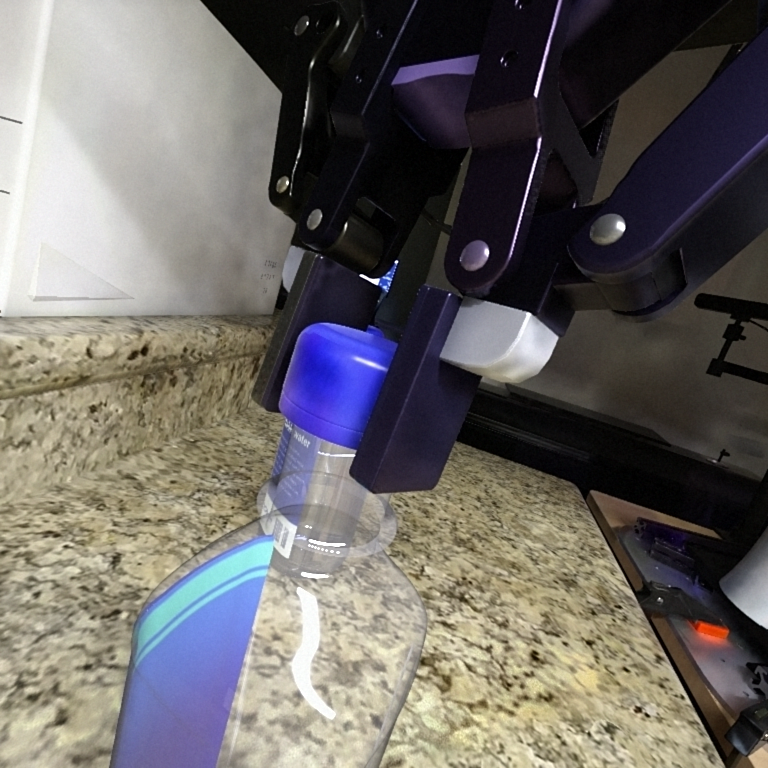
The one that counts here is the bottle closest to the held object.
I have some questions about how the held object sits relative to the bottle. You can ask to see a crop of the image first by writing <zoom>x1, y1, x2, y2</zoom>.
<zoom>120, 260, 450, 590</zoom>
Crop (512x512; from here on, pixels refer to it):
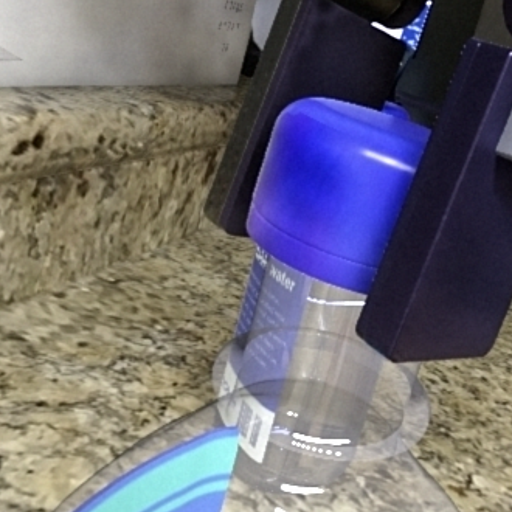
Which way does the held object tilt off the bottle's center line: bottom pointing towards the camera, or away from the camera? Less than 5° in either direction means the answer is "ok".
ok
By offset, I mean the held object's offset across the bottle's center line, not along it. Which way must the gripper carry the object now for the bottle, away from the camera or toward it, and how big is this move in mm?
Toward the camera, 1.1 mm.
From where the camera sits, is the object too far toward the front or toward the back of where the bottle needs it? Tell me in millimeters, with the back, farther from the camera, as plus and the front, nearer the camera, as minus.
+1.1 mm
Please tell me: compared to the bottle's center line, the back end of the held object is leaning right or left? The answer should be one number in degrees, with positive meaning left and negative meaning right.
-2
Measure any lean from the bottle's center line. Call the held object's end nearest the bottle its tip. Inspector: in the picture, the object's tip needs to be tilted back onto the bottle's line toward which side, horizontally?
Right
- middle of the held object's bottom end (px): (351, 252)
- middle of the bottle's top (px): (328, 370)
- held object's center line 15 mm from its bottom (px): (383, 154)
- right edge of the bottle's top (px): (426, 397)
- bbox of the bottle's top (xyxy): [225, 321, 425, 434]
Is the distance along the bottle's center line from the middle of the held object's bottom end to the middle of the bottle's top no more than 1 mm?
no
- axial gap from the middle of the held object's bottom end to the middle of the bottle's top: 18.3 mm
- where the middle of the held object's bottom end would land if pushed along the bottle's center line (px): (319, 364)
